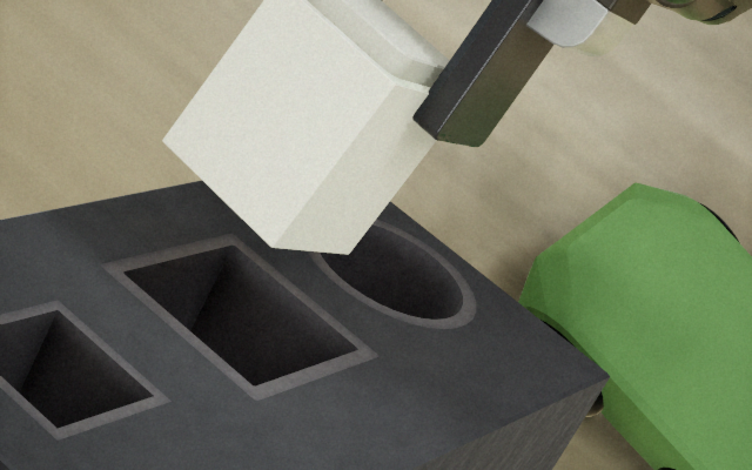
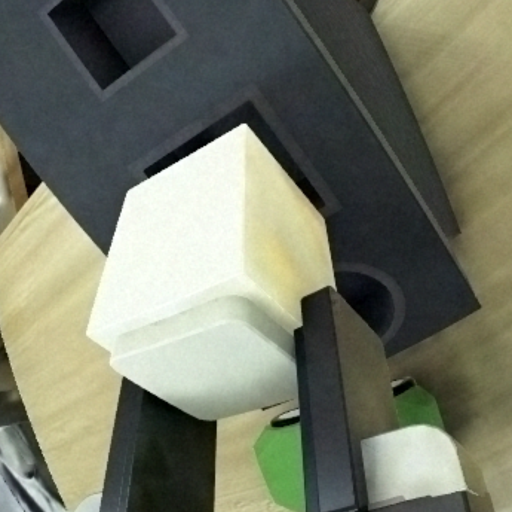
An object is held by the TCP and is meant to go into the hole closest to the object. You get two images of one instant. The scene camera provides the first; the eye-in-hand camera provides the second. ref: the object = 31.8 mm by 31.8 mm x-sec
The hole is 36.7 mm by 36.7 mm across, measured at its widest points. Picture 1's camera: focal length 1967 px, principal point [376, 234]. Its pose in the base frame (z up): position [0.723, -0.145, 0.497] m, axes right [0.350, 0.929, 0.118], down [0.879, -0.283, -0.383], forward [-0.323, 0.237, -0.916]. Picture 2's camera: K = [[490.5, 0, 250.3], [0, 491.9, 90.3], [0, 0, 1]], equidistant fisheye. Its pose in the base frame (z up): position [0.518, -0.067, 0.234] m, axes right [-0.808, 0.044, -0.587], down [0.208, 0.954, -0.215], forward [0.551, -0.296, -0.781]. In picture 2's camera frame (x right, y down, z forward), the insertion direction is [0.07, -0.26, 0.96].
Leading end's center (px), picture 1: [257, 199]
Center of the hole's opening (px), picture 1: [243, 311]
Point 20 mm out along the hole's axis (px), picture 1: [284, 231]
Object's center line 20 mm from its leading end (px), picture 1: [317, 118]
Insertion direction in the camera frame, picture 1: [-0.43, 0.80, 0.41]
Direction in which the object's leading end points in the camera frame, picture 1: [-0.59, 0.77, 0.25]
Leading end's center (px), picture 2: [227, 206]
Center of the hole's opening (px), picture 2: [234, 189]
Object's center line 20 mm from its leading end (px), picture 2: [223, 275]
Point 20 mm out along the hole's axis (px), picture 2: [225, 226]
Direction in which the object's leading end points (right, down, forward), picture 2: [0.00, -0.47, 0.88]
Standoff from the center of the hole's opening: 25 mm
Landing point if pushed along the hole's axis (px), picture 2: [237, 162]
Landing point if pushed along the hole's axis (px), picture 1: [206, 300]
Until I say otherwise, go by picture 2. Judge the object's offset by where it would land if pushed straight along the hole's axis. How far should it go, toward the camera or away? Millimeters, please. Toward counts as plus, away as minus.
-8 mm
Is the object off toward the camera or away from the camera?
toward the camera
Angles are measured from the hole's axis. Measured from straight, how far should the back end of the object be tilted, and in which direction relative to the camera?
12°, toward the camera
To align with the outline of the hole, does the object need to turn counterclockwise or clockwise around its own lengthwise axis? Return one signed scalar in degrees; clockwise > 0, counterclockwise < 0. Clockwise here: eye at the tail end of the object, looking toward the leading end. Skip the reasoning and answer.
-1
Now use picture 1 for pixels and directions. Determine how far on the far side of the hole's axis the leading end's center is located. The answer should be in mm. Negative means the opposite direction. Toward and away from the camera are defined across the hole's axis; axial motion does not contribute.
-3
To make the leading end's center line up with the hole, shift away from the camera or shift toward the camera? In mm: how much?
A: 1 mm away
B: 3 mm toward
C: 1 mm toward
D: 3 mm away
D
